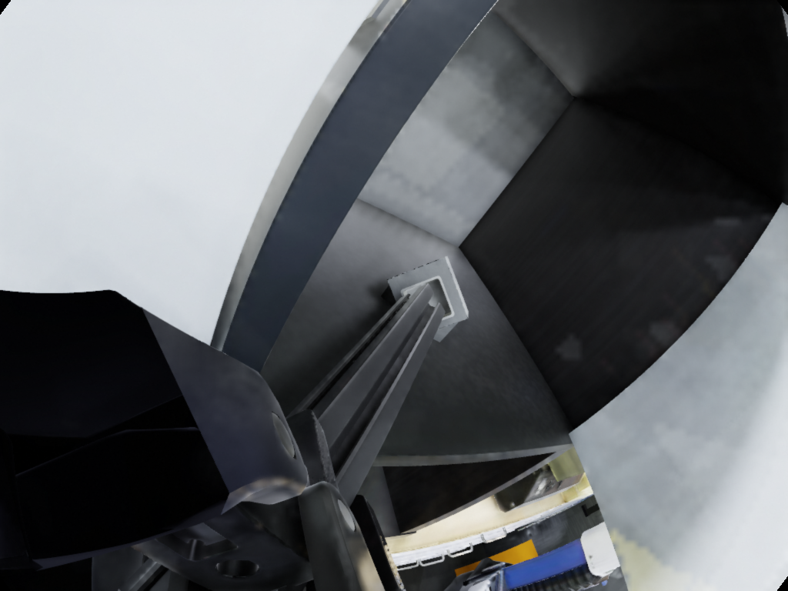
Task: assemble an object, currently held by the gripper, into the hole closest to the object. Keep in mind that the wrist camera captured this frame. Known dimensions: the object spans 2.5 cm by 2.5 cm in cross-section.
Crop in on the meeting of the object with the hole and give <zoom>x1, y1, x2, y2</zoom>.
<zoom>380, 260, 500, 380</zoom>
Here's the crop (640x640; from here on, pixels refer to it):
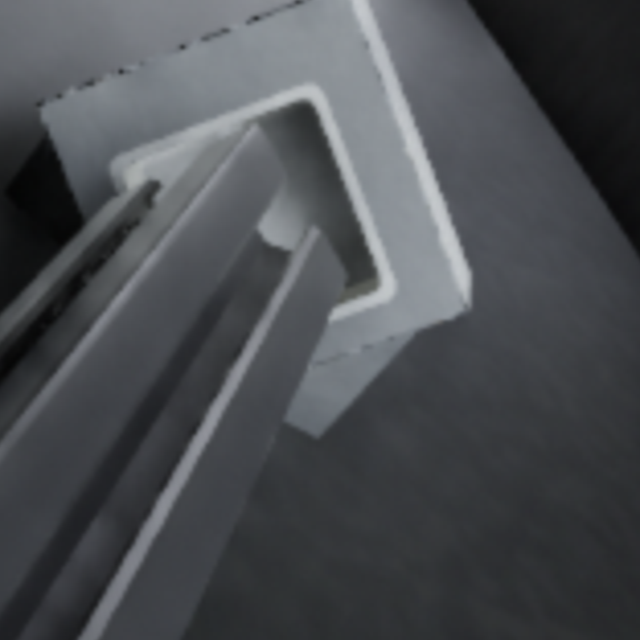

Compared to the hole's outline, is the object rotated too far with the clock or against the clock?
against

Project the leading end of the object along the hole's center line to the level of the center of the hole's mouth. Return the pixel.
(239, 226)

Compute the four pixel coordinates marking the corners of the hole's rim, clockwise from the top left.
(120, 167), (311, 94), (385, 289), (194, 356)

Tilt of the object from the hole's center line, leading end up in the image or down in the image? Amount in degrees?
8° up

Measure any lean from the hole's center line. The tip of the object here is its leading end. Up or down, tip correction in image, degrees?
Down 8°

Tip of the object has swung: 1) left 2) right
2

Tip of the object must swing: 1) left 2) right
1

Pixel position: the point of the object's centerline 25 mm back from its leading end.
(181, 306)

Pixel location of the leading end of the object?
(225, 242)

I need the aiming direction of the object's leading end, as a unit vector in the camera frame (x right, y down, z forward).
[0.29, -0.28, 0.92]

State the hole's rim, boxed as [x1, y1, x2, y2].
[120, 94, 385, 356]

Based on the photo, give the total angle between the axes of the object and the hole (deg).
9
